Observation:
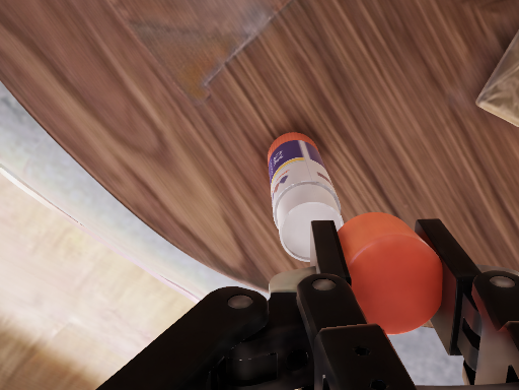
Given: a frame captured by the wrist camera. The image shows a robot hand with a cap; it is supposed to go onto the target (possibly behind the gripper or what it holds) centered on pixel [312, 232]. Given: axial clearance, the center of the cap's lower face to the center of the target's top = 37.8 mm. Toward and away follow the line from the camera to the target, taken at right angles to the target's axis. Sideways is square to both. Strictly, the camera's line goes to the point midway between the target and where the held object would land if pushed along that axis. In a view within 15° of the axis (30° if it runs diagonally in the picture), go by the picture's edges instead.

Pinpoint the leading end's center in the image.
(373, 256)

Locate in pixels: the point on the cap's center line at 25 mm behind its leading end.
(394, 286)

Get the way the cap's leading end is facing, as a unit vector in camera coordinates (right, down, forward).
[-0.01, -0.19, 0.98]

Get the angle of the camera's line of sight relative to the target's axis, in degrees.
25°

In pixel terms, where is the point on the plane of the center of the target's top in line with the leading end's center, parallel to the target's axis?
(352, 209)

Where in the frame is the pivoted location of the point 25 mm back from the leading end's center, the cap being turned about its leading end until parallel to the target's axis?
(393, 300)

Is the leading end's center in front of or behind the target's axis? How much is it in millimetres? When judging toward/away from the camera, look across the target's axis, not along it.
In front, 3.6 mm

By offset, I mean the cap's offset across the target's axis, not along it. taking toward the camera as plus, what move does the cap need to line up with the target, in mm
-3.6 mm

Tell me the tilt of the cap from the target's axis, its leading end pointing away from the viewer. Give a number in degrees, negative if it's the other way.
9

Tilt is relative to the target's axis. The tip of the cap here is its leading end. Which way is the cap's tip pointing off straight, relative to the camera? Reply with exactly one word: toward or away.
away
